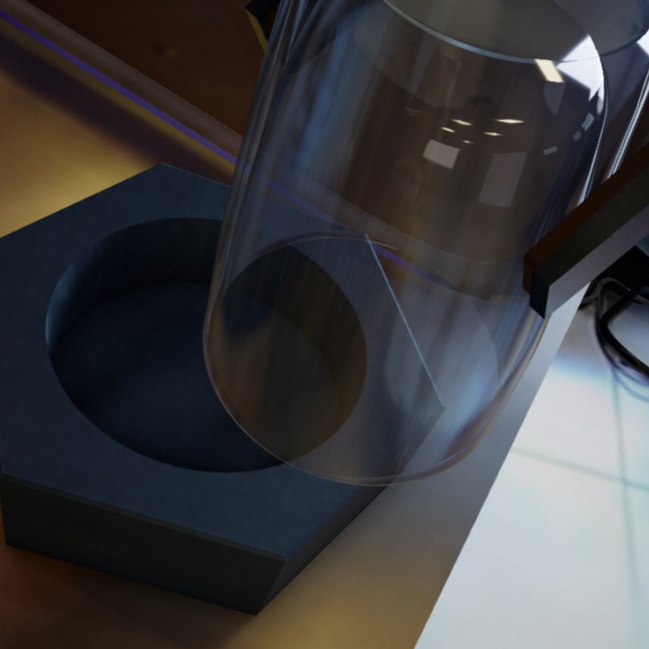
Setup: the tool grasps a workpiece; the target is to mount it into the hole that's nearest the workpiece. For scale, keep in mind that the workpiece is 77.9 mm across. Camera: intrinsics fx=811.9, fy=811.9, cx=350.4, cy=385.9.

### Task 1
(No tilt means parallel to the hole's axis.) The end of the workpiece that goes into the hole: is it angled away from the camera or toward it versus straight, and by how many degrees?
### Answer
Away from the camera, 4°
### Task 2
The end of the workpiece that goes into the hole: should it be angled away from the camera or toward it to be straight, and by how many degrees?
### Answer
Toward the camera, 4°
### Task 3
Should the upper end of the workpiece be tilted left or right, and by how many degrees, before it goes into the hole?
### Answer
Right, 4 degrees
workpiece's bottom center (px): (357, 350)
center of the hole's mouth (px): (215, 332)
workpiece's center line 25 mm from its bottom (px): (379, 287)
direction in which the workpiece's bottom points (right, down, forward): [-0.20, 0.53, 0.82]
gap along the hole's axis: 7 mm
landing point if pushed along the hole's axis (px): (350, 365)
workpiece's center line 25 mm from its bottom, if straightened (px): (388, 285)
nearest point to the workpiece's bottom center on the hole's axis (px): (219, 315)
